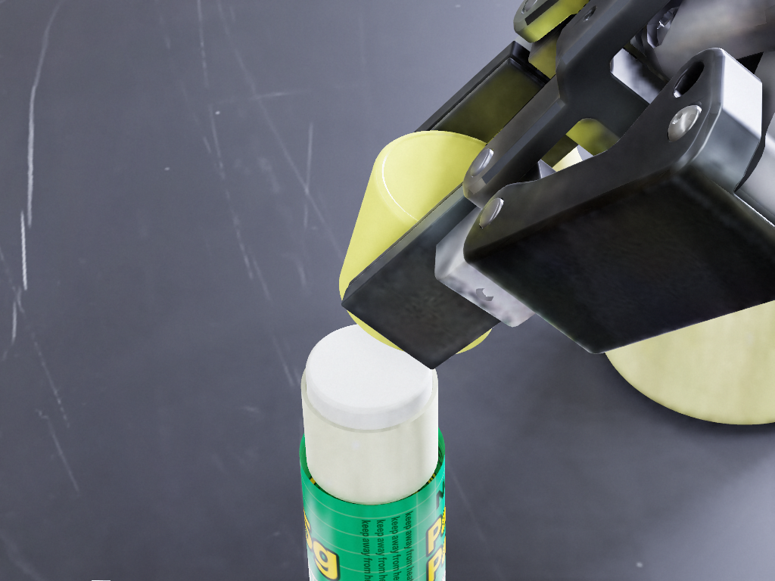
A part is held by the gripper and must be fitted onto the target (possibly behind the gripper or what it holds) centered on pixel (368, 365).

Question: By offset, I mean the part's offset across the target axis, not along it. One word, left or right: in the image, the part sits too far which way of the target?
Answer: right
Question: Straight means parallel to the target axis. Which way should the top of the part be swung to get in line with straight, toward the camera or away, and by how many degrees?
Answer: Away from the camera, 2°
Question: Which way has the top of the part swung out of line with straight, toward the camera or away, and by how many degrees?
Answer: Toward the camera, 2°
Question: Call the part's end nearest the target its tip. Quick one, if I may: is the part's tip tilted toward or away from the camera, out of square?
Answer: Away
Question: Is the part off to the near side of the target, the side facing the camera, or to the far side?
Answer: near
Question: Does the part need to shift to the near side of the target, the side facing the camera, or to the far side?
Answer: far
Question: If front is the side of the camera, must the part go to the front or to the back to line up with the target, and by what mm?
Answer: To the back, 1.1 mm.
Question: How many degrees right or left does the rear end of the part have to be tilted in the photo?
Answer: 14° left.
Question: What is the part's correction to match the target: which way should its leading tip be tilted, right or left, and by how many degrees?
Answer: Right, 14 degrees
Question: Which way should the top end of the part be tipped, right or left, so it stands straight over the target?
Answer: It should be tipped left.
